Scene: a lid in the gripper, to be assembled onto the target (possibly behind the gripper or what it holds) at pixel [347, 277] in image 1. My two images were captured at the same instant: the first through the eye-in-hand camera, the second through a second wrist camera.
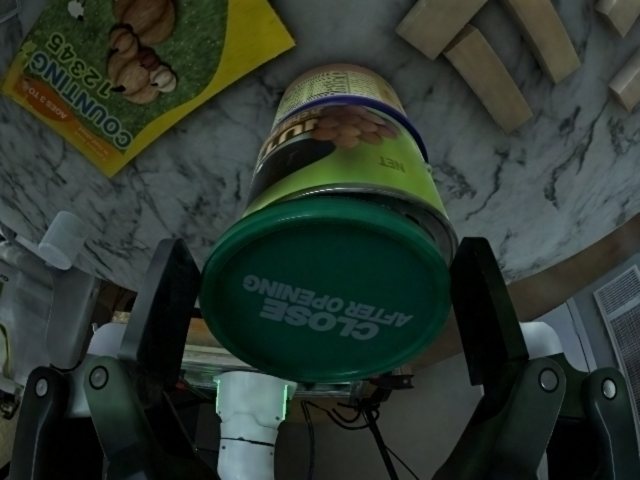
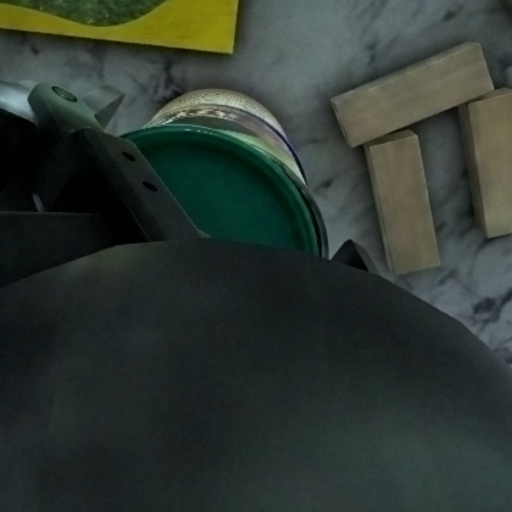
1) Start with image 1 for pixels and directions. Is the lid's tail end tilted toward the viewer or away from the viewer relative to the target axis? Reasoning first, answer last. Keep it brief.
Leading end at [325, 306]
10 mm back along its center line: [325, 329]
If it were straight, that would be at [325, 332]
The difference has a component of 2.7 px toward the viewer
At about 1.23 px/mm, that's 2.7 / 1.23 = 2.2 mm
Its tail end leans asin(2.2 / 10) = 13° that way, so its leading end points away from the viewer
Answer: toward
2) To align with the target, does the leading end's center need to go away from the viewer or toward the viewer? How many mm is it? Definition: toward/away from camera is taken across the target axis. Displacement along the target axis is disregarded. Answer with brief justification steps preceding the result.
Image 1: leading end at [325, 306], target at [347, 277]
Image 2: leading end at [176, 264], target at [201, 259]
Let g be the gap along the axis, d the offset away from image 1's camera, and s the offset to the right in image 1
s ≈ -7.8 mm
In image 1 it looks 10.1 mm out along the axis: 0.83 g + 0.56 d + 0.02 s = 10.1
In image 2 it looks 2.7 mm out along the axis: 0.44 g + 0.82 d + 0.36 s = 2.7
Solving: g = 12.3 mm, d = 0.1 mm
Answer: 0.1 mm toward
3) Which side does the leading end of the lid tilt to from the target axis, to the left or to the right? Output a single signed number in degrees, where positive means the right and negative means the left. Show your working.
Leading end at [325, 306]
10 mm back along its center line: [325, 329]
If it were straight, that would be at [325, 332]
The difference has a component of 0.5 px to the right
At about 3.03 px/mm, that's 0.5 / 3.03 = 0.2 mm
Its tail end leans asin(0.2 / 10) = 1° that way, so its leading end points to the left
Answer: -1
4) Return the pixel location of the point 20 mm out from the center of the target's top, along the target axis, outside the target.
[348, 326]
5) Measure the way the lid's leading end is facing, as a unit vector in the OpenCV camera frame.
[0.02, -0.59, 0.80]
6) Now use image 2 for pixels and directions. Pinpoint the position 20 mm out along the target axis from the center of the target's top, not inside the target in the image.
[196, 288]
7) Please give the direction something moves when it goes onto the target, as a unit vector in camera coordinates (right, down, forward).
[0.03, -0.27, 0.96]
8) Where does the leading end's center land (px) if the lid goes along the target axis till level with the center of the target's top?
[180, 248]
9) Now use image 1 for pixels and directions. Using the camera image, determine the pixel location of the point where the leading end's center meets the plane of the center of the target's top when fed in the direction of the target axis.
[325, 277]
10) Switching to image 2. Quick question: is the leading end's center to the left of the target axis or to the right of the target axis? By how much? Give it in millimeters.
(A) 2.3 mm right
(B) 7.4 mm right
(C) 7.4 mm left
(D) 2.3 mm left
C
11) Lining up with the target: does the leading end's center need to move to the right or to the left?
right
